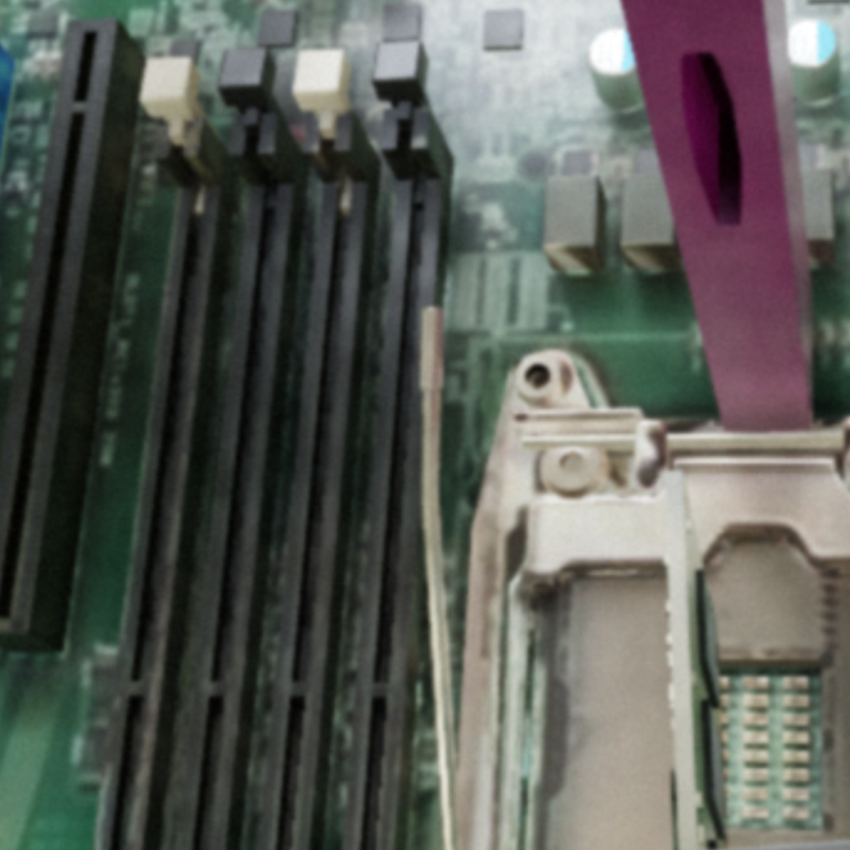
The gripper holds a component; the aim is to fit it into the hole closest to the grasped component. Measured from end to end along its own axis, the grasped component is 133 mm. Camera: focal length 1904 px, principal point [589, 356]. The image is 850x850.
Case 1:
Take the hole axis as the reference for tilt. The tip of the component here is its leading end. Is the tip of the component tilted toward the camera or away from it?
away

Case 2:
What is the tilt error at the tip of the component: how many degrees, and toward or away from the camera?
9° away from the camera

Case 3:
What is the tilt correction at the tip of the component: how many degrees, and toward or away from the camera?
9° toward the camera

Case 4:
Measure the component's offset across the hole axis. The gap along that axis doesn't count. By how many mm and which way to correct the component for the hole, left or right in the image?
1.4 mm right

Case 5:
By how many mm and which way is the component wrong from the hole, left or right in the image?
1.4 mm left

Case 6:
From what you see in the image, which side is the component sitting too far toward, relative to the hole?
The left

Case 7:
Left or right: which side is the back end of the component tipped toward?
Right

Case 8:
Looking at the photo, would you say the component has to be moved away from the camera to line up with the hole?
No

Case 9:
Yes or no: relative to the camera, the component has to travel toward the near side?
Yes

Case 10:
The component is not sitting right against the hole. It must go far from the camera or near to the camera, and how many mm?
Near to the camera, by 5.9 mm.
